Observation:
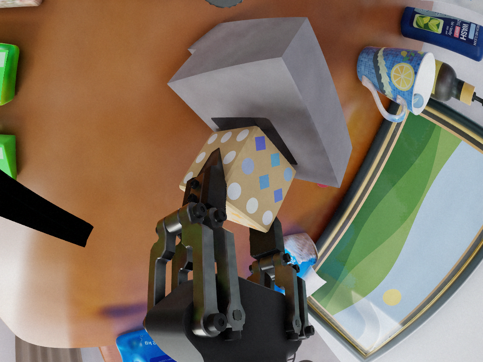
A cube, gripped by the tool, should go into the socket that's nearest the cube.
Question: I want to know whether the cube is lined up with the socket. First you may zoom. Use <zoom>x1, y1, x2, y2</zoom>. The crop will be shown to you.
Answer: <zoom>170, 90, 330, 250</zoom>
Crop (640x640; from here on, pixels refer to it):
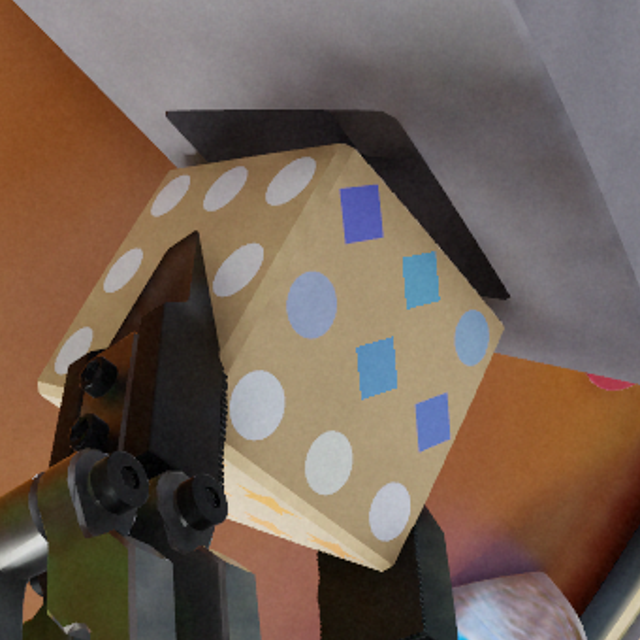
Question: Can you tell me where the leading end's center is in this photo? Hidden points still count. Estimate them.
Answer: x=336, y=240
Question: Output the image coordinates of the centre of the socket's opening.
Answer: x=338, y=204
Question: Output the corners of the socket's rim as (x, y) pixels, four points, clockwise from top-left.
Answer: x=159, y=110, x=391, y=110, x=514, y=301, x=303, y=266
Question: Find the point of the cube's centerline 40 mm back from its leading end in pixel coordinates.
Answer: x=239, y=418
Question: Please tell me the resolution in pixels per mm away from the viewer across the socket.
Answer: 2.3
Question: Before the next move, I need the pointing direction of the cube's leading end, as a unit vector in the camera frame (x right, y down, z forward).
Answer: [0.45, -0.84, 0.30]
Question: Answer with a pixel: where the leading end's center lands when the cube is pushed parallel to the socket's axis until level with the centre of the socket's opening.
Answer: x=343, y=227
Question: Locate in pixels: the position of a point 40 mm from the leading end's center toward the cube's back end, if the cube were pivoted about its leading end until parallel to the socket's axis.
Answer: x=241, y=422
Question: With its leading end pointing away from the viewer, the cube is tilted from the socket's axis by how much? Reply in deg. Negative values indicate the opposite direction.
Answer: +3
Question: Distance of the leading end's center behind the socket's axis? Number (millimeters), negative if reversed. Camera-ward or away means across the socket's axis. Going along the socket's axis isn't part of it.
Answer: +9
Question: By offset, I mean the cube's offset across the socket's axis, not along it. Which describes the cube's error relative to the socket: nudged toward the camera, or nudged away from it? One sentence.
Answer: It's nudged away from the camera.
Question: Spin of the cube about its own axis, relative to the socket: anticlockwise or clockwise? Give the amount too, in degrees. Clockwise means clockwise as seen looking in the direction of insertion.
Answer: anticlockwise, 10 degrees
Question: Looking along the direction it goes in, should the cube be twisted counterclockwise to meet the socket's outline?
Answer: No.
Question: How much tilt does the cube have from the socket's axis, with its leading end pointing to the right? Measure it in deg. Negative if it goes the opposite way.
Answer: +1
